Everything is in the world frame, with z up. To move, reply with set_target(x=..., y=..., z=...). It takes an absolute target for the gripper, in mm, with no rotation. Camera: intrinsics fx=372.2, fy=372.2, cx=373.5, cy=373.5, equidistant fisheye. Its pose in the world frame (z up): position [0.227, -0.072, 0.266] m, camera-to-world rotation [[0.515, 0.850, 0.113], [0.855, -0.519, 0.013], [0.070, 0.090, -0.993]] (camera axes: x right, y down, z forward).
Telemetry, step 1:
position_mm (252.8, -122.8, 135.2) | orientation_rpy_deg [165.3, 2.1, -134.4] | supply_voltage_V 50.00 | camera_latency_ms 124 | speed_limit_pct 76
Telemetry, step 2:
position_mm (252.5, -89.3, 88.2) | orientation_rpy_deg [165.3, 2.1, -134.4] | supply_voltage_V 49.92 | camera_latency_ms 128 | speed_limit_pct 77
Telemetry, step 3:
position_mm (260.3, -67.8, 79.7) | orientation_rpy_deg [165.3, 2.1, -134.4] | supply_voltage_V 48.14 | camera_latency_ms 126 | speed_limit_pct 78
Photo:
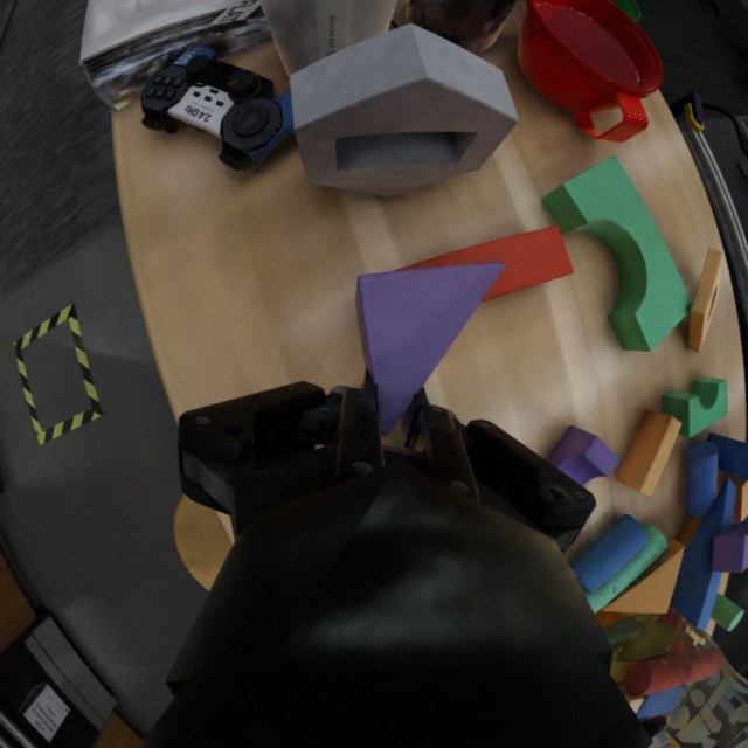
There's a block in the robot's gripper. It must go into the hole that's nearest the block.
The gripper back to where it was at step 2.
set_target(x=252.5, y=-89.3, z=88.2)
